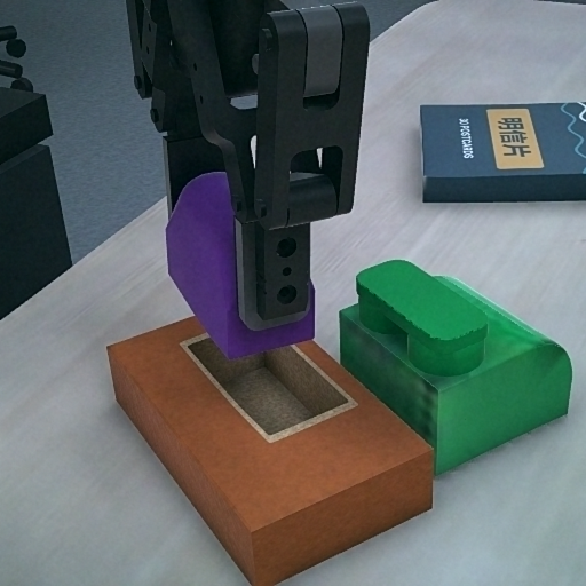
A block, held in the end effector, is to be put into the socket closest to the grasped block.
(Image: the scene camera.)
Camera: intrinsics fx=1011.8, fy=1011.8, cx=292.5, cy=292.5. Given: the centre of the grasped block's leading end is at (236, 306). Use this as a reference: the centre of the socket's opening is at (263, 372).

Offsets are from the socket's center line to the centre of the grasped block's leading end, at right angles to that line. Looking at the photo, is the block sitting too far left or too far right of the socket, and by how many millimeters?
Too far left, 7 mm
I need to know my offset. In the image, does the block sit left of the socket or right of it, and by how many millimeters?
Left of it, 7 mm
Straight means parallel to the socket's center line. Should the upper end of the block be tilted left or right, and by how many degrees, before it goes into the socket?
Left, 4 degrees
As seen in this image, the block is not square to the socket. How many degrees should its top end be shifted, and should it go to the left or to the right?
4 degrees, to the left
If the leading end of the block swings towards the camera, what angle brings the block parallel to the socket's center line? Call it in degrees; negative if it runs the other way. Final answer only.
-1
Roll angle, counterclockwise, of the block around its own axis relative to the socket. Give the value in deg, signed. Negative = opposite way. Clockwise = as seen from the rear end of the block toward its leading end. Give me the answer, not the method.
-6
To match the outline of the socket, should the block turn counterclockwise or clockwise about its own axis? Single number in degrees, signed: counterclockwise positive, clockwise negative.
6
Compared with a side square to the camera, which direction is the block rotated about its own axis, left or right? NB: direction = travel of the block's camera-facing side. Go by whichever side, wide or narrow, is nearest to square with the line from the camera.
Right
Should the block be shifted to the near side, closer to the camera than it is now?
No
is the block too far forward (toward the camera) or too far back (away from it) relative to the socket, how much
too far forward, 3 mm
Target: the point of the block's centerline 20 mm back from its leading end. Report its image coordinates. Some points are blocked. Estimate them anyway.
(235, 255)
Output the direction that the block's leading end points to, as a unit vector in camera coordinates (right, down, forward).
[-0.01, 0.86, 0.51]
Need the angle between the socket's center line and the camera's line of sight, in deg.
54
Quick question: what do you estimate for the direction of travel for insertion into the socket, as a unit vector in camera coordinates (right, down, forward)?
[0.05, 0.85, 0.53]
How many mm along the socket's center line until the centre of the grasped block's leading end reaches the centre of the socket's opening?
32 mm
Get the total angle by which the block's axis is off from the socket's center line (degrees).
4
